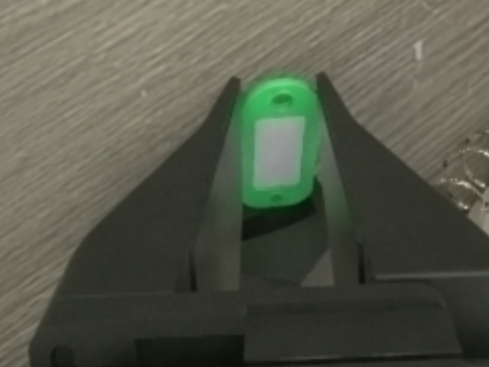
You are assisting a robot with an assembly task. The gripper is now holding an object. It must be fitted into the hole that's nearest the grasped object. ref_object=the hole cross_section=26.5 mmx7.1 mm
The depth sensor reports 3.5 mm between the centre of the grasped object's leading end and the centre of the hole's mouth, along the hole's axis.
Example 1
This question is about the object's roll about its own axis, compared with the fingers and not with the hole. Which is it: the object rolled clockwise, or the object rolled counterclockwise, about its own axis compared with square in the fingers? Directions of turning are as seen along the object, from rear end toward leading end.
Counterclockwise
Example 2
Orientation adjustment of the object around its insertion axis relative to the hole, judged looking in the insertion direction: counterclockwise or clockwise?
counterclockwise
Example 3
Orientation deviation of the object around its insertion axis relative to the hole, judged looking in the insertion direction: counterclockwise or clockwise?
clockwise
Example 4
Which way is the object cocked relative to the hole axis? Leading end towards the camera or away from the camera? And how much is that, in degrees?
0°
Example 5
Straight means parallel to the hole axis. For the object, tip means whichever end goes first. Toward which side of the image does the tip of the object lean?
Left
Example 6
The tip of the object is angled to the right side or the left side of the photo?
It is angled to the left side.
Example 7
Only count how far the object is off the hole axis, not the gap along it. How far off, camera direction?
2.9 mm too far from the camera.
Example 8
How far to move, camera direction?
2.9 mm toward the camera.
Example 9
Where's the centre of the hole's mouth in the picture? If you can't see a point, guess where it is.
(273, 220)
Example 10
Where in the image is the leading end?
(274, 204)
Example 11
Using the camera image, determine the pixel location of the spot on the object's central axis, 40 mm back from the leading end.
(281, 107)
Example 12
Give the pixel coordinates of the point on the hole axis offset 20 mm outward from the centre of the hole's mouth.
(270, 175)
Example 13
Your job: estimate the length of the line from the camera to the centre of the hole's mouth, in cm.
21.0 cm
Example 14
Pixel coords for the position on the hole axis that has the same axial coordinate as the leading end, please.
(273, 212)
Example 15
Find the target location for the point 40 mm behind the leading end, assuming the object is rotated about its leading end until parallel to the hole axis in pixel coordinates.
(267, 107)
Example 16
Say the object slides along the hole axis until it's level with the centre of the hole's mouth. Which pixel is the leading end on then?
(275, 211)
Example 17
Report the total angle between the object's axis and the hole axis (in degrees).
5°
